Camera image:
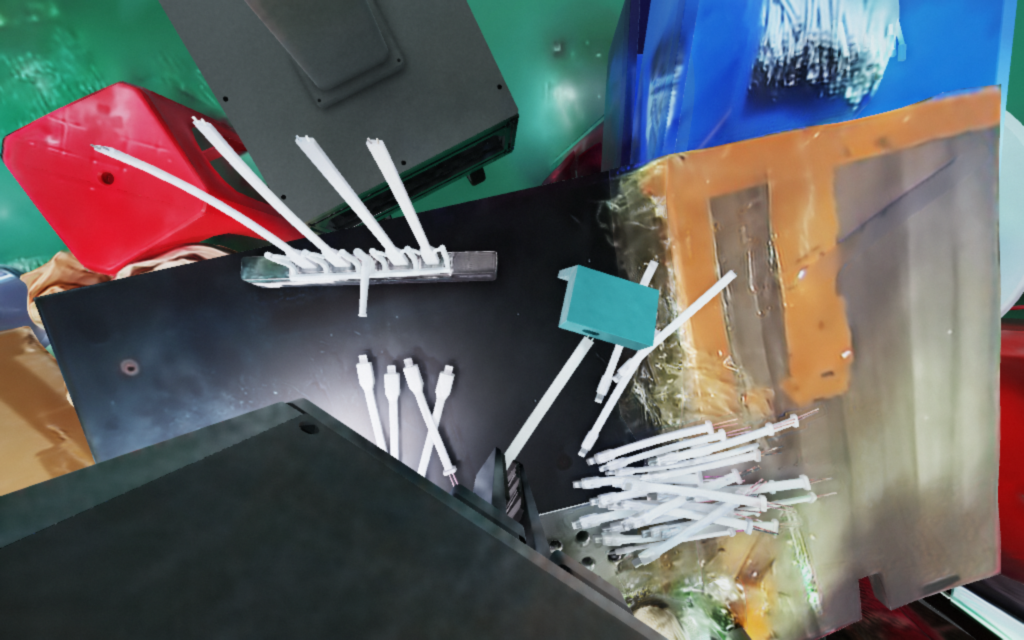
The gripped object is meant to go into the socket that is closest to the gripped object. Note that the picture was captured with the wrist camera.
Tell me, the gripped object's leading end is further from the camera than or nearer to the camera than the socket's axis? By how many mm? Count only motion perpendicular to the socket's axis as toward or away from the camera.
Nearer, 4.6 mm

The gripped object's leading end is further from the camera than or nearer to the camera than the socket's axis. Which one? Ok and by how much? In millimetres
Nearer, 4.6 mm

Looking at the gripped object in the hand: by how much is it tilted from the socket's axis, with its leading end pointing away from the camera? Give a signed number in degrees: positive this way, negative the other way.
-7

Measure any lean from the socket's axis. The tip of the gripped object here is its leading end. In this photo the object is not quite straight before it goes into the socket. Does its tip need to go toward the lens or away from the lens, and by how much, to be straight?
Away from the lens, 7°

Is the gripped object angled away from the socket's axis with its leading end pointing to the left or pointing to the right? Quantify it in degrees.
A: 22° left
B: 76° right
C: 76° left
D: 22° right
D

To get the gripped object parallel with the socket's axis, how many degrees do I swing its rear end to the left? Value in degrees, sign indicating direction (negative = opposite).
-22
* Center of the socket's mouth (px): (590, 332)
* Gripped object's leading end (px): (591, 336)
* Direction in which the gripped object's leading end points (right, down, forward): [0.56, -0.83, 0.08]
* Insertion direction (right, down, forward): [0.24, -0.92, 0.30]
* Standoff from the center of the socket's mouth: 4.0 mm
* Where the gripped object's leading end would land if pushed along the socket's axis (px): (592, 330)
